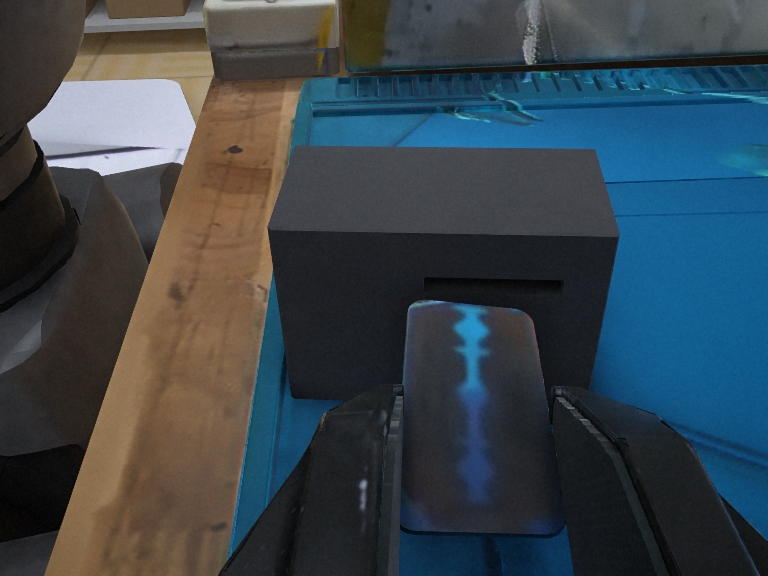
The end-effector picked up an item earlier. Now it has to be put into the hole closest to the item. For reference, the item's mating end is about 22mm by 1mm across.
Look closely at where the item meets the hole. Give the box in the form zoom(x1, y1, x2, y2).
zoom(250, 106, 720, 576)
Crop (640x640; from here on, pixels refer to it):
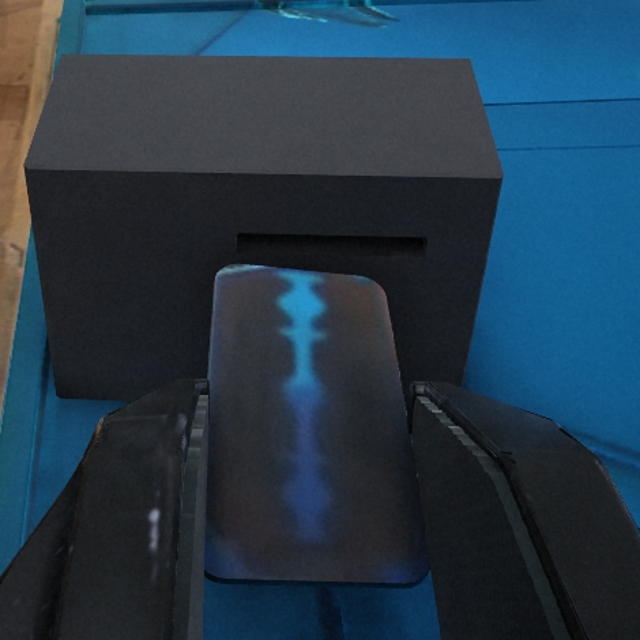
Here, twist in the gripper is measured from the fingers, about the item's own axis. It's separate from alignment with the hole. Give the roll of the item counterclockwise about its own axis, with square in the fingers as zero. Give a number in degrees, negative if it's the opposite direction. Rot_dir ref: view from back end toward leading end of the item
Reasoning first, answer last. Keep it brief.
Across its leading end, its midline runs from (220, 262) to (380, 280)
Square in the fingers, that would run from (219, 269) to (381, 273)
So it's rolled about 7° clockwise
Answer: -7
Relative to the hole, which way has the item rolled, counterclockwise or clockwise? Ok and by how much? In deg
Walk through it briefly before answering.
Across its leading end, its midline runs from (220, 262) to (380, 280)
Matched to the hole, that would run from (219, 269) to (382, 272)
So it's rolled about 8° clockwise
Answer: 8° clockwise
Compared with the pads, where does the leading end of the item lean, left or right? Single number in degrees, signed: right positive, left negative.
2
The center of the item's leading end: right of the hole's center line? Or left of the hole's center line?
left
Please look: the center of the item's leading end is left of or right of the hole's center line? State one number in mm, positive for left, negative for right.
3.9
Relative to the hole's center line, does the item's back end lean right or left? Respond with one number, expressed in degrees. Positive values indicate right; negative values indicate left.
0
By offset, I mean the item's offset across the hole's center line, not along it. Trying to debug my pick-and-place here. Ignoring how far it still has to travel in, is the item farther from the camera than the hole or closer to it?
Closer
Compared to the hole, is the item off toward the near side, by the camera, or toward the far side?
Toward the near side, 2.8 mm.
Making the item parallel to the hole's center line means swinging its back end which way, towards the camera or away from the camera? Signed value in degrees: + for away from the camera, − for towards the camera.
-7
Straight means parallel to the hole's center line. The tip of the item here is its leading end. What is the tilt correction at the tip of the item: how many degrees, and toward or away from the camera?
7° away from the camera
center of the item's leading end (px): (300, 271)
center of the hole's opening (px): (330, 245)
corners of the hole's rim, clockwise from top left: (236, 233), (428, 237), (425, 257), (236, 252)
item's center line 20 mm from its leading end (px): (304, 405)
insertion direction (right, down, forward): [0.07, -0.62, 0.78]
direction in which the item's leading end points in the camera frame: [0.06, -0.70, 0.71]
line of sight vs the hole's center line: 38°
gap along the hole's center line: 8.5 mm
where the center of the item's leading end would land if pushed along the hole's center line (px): (299, 228)
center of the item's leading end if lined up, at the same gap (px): (333, 288)
